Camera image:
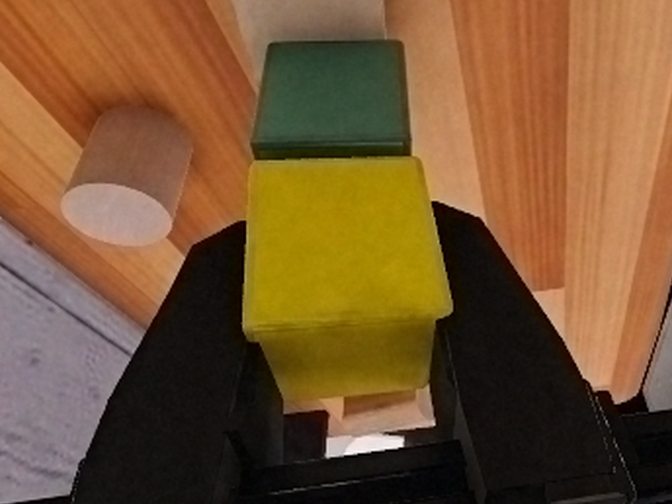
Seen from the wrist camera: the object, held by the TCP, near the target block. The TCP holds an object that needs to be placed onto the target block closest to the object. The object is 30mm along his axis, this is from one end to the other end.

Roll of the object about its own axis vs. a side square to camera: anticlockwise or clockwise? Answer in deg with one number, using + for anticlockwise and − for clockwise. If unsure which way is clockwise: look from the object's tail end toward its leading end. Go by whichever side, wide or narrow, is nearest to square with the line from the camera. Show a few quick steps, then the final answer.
Across its leading end, its midline runs from (257, 210) to (413, 203)
Square to the camera, that would run from (257, 213) to (413, 201)
So it's rolled about 3° clockwise
Answer: -3
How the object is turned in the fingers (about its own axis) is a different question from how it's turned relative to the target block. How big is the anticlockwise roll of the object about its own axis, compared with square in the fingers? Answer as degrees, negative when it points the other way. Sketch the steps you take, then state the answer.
Across its leading end, its midline runs from (257, 210) to (413, 203)
Square in the fingers, that would run from (258, 215) to (413, 199)
So it's rolled about 5° clockwise
Answer: -5
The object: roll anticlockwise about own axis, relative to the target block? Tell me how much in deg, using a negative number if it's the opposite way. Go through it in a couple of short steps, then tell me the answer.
Across its leading end, its midline runs from (257, 210) to (413, 203)
Matched to the target block, that would run from (258, 215) to (413, 199)
So it's rolled about 5° clockwise
Answer: -5
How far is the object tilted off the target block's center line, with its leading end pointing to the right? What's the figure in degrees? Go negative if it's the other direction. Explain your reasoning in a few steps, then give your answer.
Leading end at (337, 207)
30 mm back along its center line: (349, 361)
If it were straight, that would be at (330, 362)
The difference has a component of 18.4 px to the right
At about 6.65 px/mm, that's 18.4 / 6.65 = 2.8 mm
Its tail end leans asin(2.8 / 30) = 5° that way, so its leading end points to the left
Answer: -5
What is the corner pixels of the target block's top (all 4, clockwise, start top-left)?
(246, 143), (412, 139), (410, 236), (275, 240)
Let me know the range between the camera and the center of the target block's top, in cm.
10.7 cm
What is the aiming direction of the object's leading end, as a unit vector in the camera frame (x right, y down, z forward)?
[-0.14, -0.76, 0.63]
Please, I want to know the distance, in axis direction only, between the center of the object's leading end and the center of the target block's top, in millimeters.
3.2 mm
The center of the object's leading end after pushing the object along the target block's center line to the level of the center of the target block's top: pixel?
(337, 193)
